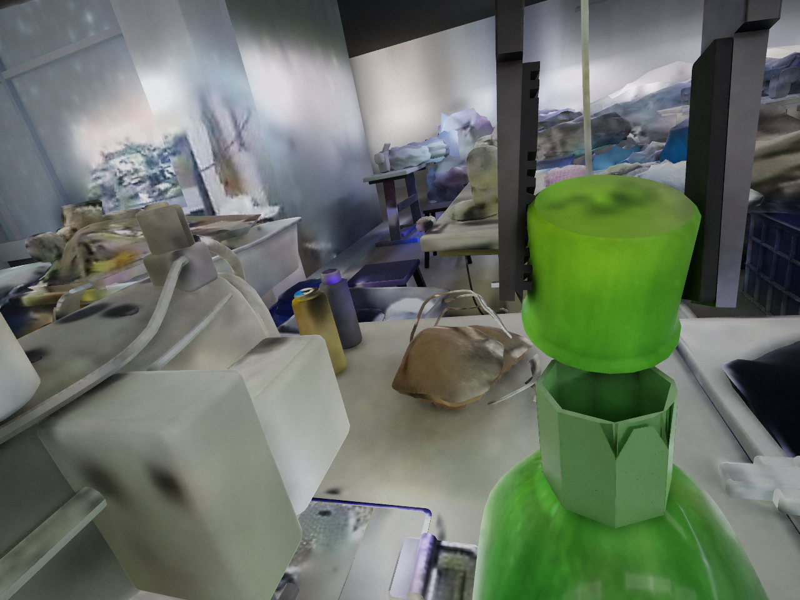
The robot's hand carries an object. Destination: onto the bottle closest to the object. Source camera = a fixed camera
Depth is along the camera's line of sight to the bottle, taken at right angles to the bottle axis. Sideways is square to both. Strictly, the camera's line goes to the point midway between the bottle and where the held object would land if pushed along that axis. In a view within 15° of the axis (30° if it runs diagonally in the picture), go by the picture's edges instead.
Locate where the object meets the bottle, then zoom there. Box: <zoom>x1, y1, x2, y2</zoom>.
<zoom>390, 90, 790, 490</zoom>
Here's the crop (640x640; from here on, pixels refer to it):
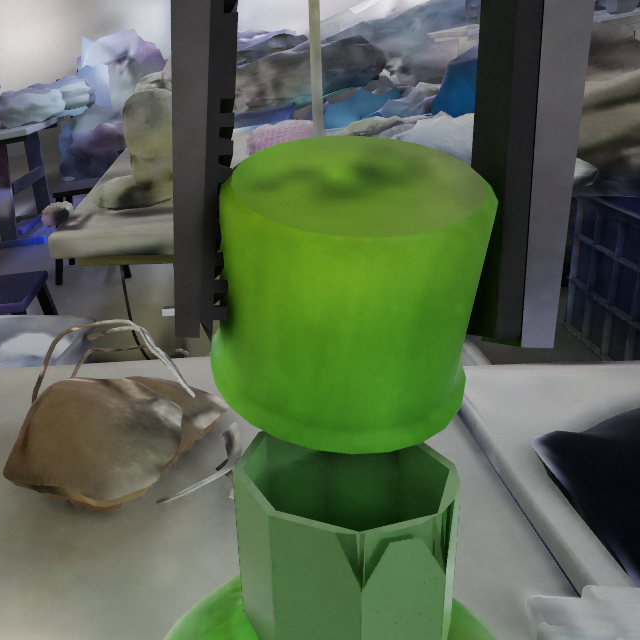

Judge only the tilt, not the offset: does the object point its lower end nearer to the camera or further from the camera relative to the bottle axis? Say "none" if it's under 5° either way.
further

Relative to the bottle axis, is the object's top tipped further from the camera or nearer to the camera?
nearer

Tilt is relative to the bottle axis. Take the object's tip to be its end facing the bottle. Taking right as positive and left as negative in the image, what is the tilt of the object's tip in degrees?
-9.1°

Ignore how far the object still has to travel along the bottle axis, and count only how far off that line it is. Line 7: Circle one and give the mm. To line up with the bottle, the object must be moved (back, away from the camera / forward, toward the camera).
Forward, toward the camera, 14.6 mm

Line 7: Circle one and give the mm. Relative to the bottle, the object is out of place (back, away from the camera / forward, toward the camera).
Back, away from the camera, 14.6 mm
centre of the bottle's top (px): (340, 469)
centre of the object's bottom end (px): (327, 370)
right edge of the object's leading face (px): (460, 385)
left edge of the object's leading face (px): (210, 356)
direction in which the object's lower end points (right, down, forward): [0.14, 0.77, 0.62]
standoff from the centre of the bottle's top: 9.2 mm
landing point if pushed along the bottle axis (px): (328, 418)
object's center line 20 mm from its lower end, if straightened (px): (324, 253)
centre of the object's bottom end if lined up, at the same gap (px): (340, 415)
